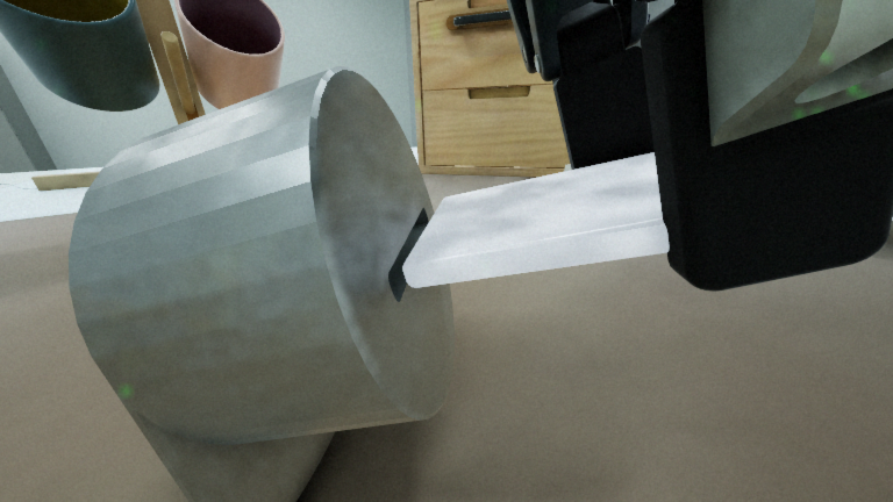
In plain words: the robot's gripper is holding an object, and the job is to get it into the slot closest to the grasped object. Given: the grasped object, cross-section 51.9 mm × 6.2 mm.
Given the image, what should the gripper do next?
Tilt the object's rear end 3° up in the image and 4° away from the camera, pivoting on its leading end. Move the object 1.9 mm down in the image. Then slide it straight in.
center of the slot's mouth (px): [414, 241]
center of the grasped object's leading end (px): [429, 231]
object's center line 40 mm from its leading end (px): [586, 201]
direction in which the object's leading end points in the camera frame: [-0.96, 0.16, 0.23]
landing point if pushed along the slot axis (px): [412, 235]
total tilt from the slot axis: 5°
